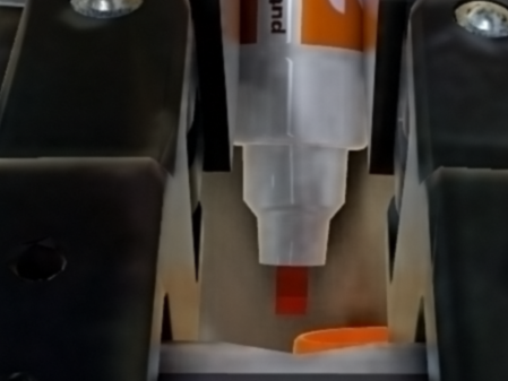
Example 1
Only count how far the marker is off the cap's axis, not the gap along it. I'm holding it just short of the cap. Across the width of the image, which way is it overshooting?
To the left.

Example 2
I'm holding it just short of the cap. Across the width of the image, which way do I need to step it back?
To the right.

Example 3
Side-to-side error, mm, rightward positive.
-8 mm

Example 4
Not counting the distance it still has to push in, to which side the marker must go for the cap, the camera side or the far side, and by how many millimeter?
To the camera side, 2 mm.

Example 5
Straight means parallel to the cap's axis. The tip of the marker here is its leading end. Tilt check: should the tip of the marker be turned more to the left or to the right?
right

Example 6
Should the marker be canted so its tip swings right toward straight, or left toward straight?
Right
